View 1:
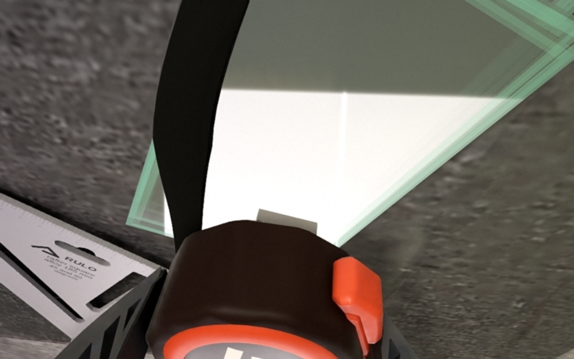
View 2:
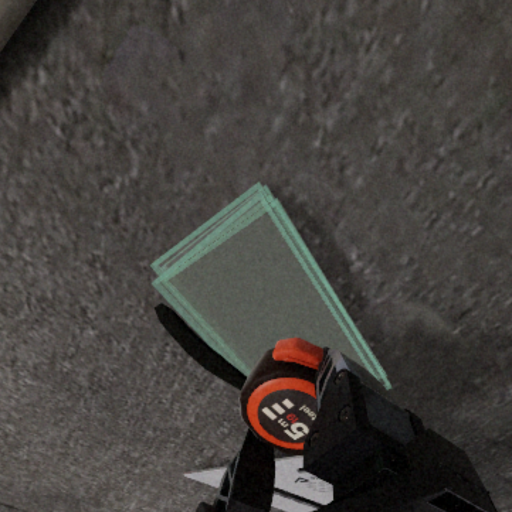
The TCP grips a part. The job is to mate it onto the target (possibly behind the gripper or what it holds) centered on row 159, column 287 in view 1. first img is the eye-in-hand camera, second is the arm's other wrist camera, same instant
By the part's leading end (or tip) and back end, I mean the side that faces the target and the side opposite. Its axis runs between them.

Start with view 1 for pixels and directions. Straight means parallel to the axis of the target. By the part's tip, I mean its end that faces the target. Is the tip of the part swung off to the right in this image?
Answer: Yes.

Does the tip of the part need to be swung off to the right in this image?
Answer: No.

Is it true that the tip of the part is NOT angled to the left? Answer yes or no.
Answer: yes

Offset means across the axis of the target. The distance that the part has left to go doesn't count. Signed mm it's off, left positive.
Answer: 13.7 mm

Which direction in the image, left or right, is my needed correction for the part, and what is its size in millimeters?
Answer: Right, 13.7 mm

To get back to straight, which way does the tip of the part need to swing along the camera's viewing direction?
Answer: Toward the camera

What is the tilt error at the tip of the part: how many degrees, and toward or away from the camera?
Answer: 7° away from the camera

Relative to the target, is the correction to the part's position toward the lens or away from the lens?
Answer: Away from the lens
